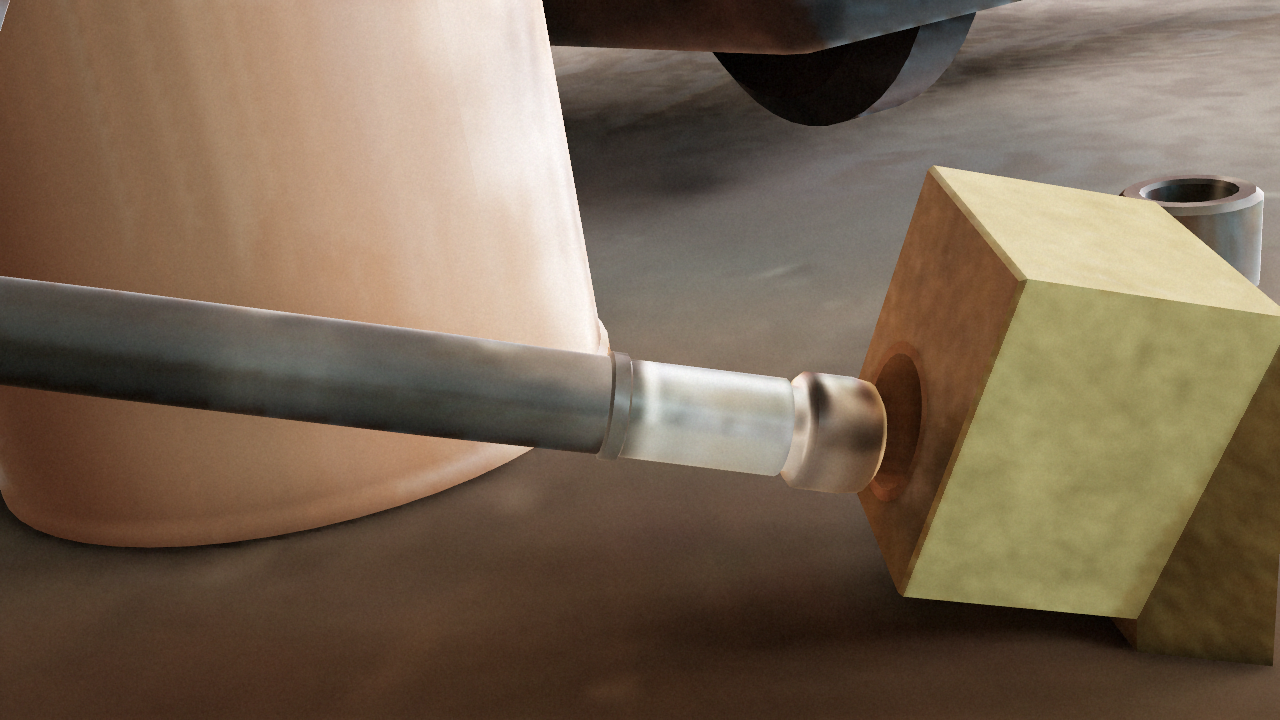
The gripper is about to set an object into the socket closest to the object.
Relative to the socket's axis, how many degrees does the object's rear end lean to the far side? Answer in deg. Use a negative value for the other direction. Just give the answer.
0
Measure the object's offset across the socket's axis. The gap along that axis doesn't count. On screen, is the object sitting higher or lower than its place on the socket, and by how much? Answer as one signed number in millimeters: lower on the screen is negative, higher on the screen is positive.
-2.3 mm
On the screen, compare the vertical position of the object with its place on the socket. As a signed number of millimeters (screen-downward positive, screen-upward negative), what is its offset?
+2.3 mm
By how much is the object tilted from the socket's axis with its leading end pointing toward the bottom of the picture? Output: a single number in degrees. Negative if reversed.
0
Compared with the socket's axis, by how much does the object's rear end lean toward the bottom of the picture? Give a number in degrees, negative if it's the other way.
0
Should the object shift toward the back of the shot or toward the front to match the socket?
Toward the front
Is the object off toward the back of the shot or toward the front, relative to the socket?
Toward the back
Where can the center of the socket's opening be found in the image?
[892, 420]
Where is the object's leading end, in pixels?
[869, 438]
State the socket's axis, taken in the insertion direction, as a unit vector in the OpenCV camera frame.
[0.98, 0.13, 0.18]
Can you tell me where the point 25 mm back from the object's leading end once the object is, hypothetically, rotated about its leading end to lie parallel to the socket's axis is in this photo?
[660, 412]
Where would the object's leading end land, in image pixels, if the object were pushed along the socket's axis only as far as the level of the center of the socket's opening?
[884, 439]
